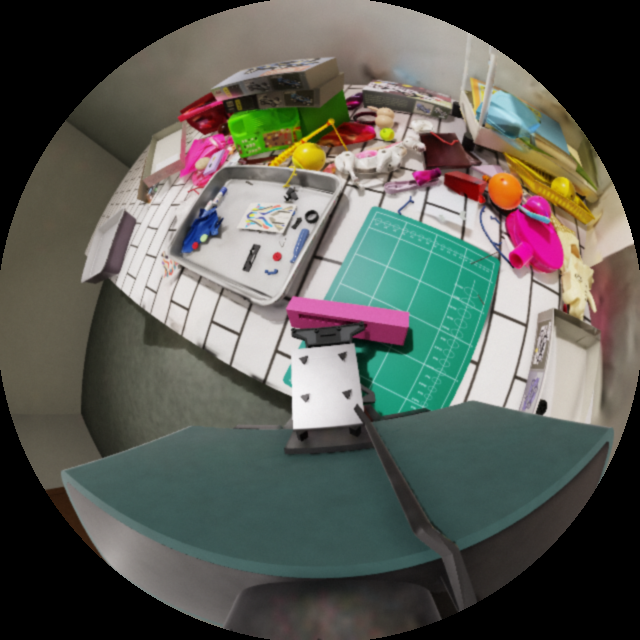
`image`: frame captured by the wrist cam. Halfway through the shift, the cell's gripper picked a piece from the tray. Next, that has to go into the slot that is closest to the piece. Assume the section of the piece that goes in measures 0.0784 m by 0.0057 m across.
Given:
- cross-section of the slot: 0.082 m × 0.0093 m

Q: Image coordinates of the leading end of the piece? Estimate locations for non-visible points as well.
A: (327, 326)
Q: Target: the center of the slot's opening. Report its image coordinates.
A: (331, 321)
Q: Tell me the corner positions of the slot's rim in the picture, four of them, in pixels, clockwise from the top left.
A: (298, 313), (367, 324), (366, 329), (299, 318)
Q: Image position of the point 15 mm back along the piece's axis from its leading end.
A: (328, 337)
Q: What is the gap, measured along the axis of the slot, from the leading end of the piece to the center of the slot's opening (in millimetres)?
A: 15.9
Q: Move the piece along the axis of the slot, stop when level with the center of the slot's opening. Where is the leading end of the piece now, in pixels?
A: (331, 315)
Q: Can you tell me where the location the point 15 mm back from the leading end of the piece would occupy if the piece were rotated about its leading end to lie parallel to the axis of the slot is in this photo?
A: (323, 336)
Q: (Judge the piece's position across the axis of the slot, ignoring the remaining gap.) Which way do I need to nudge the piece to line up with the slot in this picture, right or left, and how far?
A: Right, 2.7 mm
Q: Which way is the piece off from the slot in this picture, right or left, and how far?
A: Left, 2.7 mm
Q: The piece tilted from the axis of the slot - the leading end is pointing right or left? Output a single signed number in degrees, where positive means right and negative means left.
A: -18
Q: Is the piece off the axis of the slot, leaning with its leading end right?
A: No
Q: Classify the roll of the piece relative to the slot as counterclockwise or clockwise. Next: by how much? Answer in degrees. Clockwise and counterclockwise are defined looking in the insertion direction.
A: 0 degrees
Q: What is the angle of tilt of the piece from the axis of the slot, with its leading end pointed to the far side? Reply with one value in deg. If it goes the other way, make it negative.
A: +5
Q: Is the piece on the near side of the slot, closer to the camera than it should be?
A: Yes
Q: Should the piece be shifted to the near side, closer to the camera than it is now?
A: No
